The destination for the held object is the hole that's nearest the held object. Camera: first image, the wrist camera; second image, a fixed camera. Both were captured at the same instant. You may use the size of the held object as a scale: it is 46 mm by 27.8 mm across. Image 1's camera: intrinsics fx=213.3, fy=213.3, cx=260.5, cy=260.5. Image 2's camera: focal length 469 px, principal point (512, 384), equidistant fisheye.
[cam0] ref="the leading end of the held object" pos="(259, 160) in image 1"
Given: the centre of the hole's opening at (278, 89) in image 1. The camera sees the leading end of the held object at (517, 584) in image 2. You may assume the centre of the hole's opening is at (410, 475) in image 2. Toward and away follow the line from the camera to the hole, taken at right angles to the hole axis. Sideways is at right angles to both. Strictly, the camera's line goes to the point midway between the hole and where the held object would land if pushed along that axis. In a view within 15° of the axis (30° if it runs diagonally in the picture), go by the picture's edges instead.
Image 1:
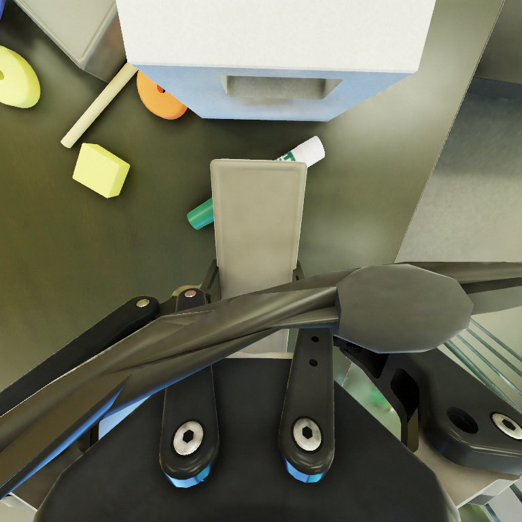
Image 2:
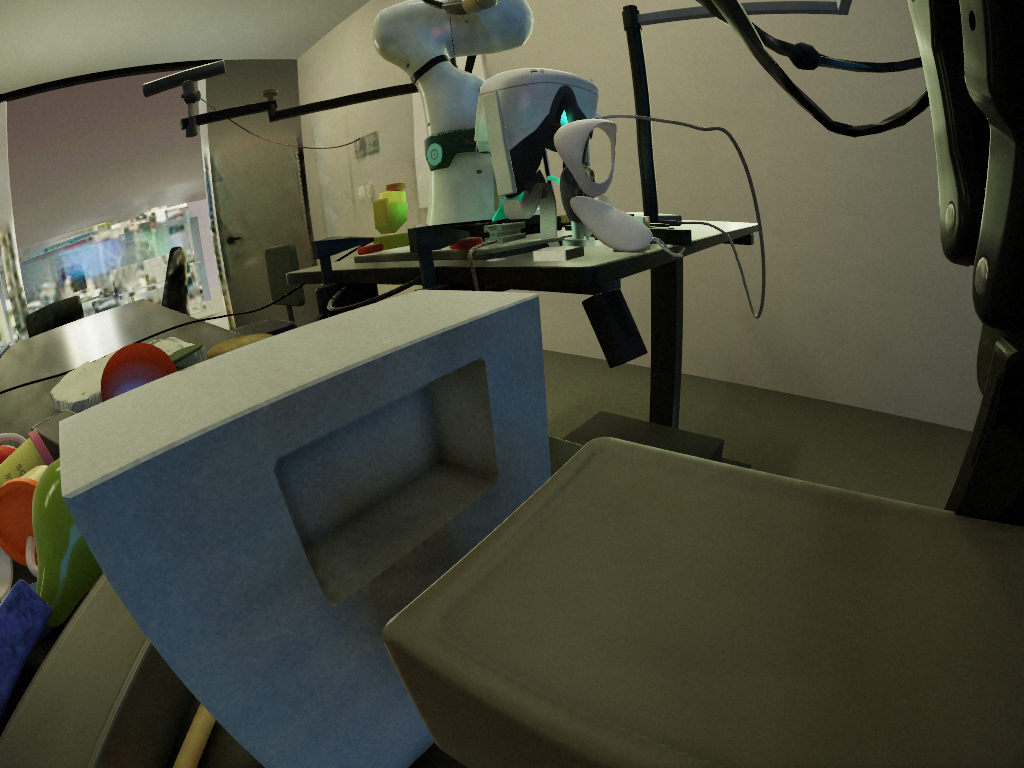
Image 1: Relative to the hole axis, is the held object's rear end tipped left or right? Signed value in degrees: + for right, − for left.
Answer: -1

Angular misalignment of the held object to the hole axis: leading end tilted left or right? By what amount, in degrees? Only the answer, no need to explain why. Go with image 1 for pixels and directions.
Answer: right, 1 degree

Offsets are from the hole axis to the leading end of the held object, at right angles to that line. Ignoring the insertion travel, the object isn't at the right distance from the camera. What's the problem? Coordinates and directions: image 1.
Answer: It's too far from the camera.

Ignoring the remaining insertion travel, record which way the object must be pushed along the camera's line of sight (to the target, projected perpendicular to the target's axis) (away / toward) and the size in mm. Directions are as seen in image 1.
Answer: Toward, 4.9 mm

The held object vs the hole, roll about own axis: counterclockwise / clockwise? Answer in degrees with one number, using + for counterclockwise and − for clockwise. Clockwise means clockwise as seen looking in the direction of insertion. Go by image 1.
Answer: 1

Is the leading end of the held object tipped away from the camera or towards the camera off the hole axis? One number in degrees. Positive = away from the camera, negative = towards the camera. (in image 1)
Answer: -1

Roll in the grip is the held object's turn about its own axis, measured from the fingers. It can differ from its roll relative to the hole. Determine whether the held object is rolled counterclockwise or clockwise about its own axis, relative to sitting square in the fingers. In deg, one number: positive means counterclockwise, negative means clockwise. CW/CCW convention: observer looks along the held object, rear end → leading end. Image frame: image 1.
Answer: 1
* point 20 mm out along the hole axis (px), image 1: (275, 140)
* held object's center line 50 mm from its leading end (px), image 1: (257, 248)
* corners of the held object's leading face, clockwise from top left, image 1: (209, 159), (220, 158), (298, 161), (307, 162)
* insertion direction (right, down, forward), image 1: [0.02, -0.90, -0.43]
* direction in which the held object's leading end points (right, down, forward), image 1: [0.03, -0.90, -0.44]
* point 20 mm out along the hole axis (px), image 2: (498, 509)
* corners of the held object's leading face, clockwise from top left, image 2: (370, 626), (593, 429), (593, 557), (429, 740)
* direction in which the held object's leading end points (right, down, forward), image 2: [-0.80, -0.16, 0.57]
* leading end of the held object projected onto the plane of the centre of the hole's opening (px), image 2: (385, 520)
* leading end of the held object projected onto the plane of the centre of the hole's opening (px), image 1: (260, 92)
